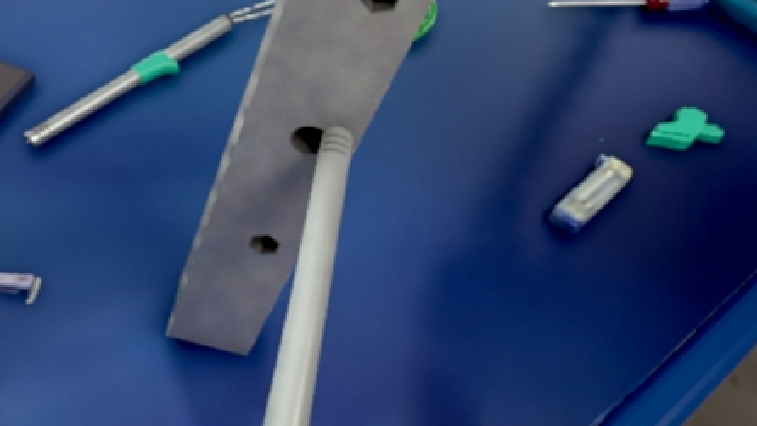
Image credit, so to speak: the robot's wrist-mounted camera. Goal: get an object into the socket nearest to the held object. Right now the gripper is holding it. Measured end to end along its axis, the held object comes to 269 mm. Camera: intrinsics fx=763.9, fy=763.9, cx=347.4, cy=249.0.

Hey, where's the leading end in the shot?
[338, 134]

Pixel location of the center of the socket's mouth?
[312, 140]

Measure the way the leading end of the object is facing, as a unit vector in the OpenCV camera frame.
[0.09, -0.78, 0.62]

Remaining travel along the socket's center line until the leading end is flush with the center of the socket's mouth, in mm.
2.9 mm

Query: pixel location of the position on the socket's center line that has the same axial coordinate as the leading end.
[311, 147]

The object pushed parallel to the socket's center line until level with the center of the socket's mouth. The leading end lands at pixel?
[339, 127]

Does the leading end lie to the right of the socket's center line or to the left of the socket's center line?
right

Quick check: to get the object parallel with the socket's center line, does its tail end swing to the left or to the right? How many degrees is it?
right, 1°

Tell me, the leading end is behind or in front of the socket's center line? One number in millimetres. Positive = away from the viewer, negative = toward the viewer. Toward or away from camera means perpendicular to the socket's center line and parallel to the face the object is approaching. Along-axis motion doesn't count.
-6.1

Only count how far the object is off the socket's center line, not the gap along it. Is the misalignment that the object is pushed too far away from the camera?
No
